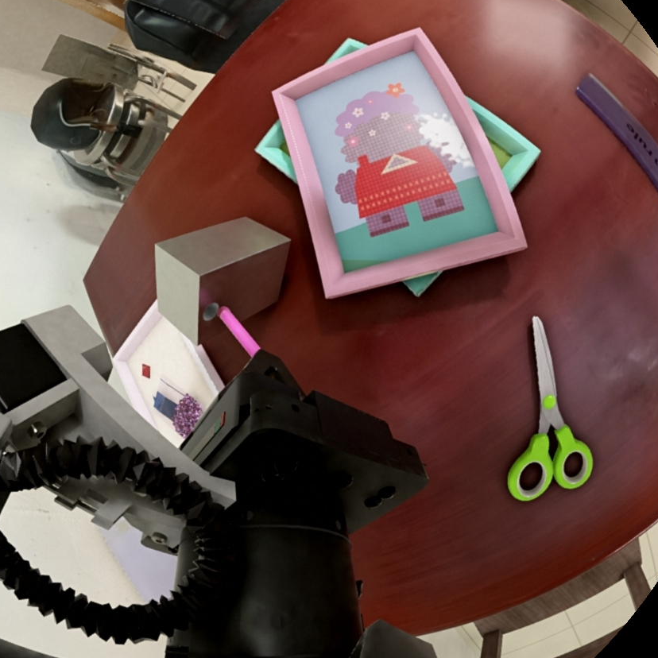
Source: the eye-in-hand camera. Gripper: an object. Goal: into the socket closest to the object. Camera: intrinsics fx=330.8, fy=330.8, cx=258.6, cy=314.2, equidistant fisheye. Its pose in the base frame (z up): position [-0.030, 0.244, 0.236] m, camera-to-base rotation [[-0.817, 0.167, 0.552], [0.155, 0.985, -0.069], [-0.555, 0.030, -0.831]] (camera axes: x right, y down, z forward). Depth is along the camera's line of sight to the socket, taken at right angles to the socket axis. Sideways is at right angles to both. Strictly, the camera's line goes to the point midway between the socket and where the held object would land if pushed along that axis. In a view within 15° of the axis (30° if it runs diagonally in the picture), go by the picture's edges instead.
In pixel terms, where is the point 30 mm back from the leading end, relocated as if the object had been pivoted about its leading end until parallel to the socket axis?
(255,335)
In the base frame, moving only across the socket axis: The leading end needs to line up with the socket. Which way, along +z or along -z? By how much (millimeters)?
+z, 0.7 mm
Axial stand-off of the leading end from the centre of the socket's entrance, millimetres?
6.6 mm
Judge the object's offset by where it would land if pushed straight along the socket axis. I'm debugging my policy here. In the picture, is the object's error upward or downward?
Upward
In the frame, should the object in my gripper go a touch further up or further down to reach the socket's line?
down
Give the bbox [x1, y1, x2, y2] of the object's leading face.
[216, 305, 226, 314]
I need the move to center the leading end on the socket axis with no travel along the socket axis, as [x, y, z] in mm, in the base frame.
[3.4, 4.0, 0.7]
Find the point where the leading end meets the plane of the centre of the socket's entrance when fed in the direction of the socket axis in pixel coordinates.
(214,304)
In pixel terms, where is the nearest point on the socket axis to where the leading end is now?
(217,317)
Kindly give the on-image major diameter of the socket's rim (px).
20 px
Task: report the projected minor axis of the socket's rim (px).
11 px
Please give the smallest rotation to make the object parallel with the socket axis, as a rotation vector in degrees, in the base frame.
[-3, -3, 11]
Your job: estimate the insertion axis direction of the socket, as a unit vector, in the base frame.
[0.76, -0.65, 0.00]
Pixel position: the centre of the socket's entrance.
(211,311)
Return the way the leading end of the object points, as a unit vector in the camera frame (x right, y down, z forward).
[-0.59, -0.67, 0.46]
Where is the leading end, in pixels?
(221,310)
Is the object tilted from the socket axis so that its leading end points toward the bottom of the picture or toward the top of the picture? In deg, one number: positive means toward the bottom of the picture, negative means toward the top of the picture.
-12
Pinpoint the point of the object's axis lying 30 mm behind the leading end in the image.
(248,343)
